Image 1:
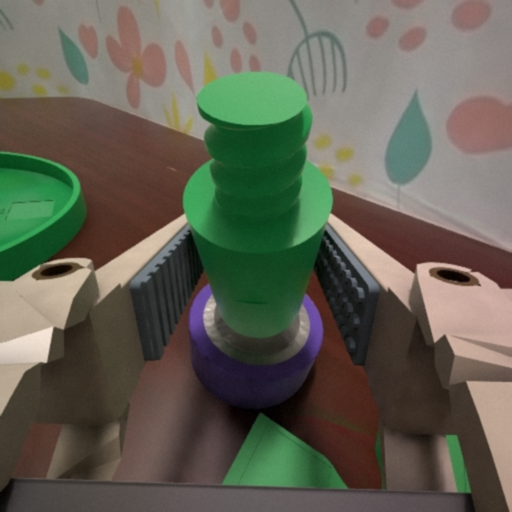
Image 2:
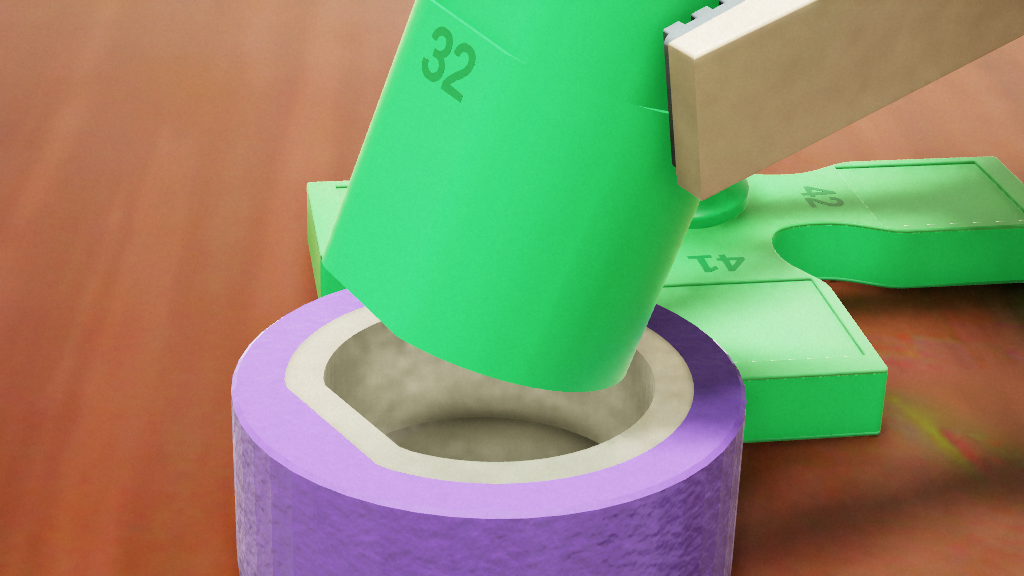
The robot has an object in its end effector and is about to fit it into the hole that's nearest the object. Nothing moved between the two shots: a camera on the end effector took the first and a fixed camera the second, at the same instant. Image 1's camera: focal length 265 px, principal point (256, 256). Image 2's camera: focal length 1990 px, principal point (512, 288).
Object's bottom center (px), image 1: (258, 295)
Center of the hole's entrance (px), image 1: (257, 315)
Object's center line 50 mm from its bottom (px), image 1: (258, 230)
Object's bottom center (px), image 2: (476, 309)
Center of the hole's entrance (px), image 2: (489, 377)
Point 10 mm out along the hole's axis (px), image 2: (491, 309)
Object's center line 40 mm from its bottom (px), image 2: (589, 24)
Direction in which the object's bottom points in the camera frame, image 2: [-0.35, 0.88, 0.32]
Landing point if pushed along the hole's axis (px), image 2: (474, 386)
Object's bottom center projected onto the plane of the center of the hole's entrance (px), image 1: (255, 310)
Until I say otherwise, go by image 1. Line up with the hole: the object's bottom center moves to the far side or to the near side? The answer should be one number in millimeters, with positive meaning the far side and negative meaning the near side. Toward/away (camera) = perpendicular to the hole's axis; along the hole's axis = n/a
-3.0
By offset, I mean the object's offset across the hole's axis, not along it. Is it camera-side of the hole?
No.
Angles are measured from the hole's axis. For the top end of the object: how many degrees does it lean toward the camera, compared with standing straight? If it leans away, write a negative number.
+19.2°
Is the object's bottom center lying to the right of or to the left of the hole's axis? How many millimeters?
Left, 1.2 mm
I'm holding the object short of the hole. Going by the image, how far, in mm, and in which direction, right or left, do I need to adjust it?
1.2 mm, right
